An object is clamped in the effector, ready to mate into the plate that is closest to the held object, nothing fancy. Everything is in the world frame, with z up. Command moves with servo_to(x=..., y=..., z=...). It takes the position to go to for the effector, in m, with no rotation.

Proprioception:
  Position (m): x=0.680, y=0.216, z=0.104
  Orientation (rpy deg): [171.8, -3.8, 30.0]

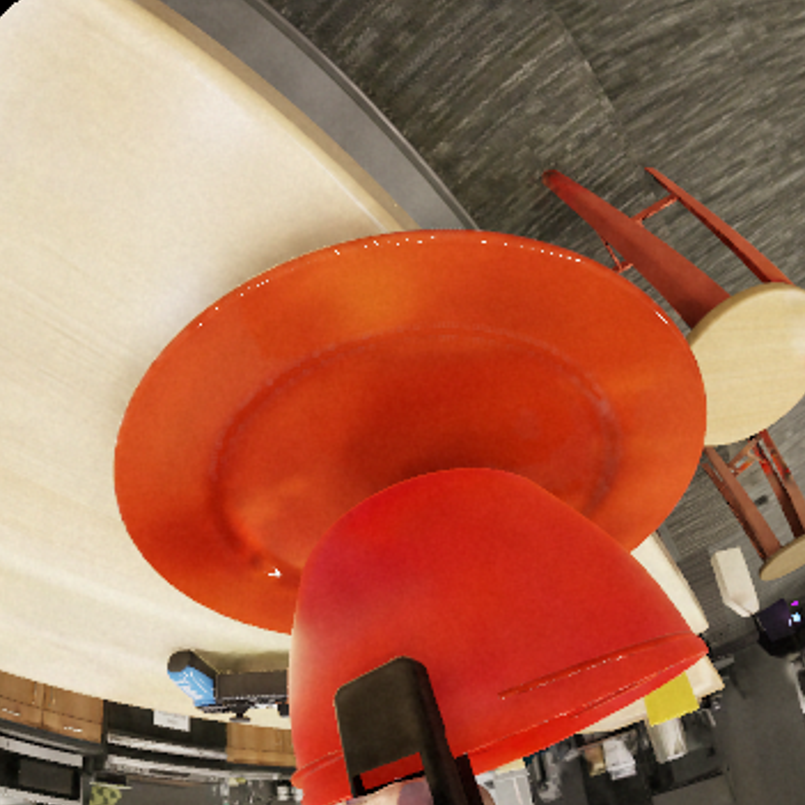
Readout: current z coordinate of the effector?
0.104 m
